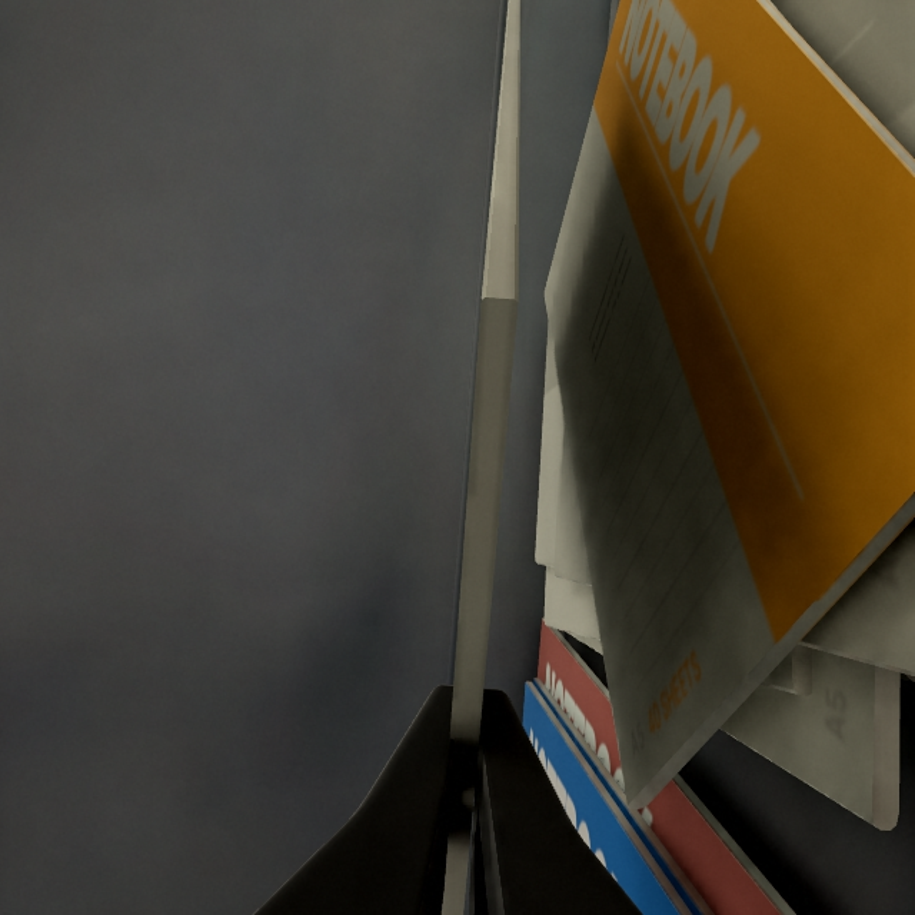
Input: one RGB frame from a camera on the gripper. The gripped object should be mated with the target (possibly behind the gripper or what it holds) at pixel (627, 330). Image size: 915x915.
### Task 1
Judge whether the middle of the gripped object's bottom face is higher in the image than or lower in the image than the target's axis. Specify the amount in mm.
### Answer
Lower, 13 mm
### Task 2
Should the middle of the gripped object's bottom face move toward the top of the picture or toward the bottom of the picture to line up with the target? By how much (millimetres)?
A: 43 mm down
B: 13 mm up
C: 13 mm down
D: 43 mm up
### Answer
B
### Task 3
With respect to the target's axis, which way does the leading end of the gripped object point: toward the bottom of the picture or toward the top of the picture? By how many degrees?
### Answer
Up, 1.4°
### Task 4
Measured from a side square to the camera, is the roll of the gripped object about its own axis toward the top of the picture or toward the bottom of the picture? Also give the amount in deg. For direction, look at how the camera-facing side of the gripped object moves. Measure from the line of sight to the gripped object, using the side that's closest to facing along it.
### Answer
Down, 32.5°
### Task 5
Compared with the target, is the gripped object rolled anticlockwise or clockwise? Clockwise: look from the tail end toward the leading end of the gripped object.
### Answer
Anticlockwise
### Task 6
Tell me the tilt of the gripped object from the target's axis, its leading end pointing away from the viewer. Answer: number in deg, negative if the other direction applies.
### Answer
-7.6
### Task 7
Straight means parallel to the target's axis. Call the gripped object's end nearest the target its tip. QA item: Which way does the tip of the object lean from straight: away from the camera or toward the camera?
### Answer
The tip leans 7.6° toward the camera.
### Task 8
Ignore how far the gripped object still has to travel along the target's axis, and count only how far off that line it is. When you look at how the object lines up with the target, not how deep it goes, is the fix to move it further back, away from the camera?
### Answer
Yes
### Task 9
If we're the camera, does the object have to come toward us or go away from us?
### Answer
away from us
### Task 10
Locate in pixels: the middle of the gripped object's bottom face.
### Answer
(495, 373)
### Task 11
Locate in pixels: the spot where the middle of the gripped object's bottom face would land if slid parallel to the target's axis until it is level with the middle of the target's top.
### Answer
(649, 385)
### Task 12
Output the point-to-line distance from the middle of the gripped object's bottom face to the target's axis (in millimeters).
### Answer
25 mm
